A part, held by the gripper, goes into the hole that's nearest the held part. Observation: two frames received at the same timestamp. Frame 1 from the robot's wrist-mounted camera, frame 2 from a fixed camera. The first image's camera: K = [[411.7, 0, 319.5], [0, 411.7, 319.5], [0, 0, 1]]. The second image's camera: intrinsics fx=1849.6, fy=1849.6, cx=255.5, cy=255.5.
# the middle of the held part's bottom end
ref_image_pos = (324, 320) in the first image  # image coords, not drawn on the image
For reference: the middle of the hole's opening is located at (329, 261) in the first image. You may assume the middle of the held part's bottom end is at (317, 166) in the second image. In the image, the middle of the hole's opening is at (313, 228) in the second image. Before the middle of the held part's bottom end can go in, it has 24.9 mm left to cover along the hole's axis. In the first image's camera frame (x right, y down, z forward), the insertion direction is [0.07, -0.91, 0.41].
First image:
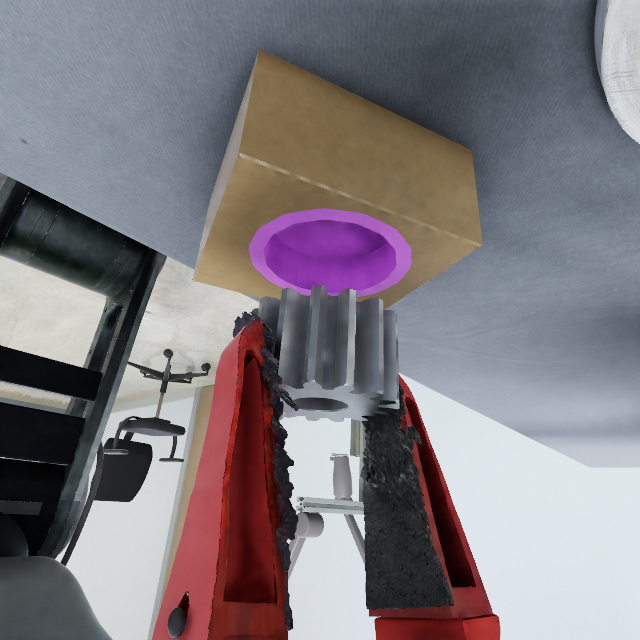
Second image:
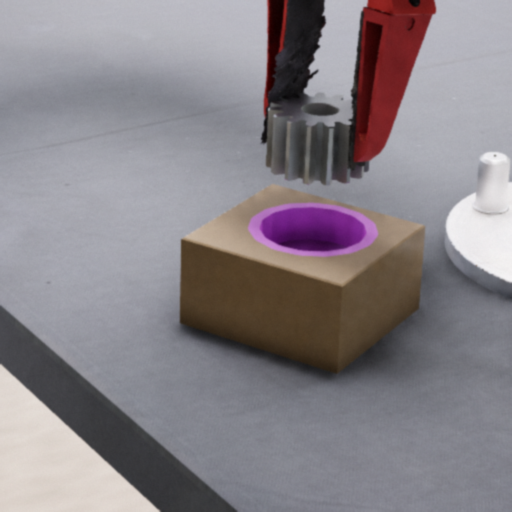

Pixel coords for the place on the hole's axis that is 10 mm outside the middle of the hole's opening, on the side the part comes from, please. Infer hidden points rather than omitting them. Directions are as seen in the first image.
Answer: (328, 288)
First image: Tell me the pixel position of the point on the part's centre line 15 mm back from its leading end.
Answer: (321, 369)
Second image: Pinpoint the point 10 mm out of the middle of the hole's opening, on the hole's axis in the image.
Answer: (314, 206)
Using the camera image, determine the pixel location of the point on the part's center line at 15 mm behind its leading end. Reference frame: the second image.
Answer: (319, 132)
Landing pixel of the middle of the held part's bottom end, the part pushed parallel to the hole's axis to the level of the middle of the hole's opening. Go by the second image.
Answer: (314, 221)
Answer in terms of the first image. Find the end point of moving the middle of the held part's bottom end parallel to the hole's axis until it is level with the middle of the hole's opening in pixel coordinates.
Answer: (329, 249)
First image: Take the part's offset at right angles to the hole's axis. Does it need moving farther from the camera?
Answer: Yes.
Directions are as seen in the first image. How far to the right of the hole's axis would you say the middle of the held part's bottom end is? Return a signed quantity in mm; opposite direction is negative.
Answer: 0
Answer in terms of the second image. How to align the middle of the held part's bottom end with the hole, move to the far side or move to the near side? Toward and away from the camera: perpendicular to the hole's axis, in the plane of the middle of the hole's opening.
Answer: Near side
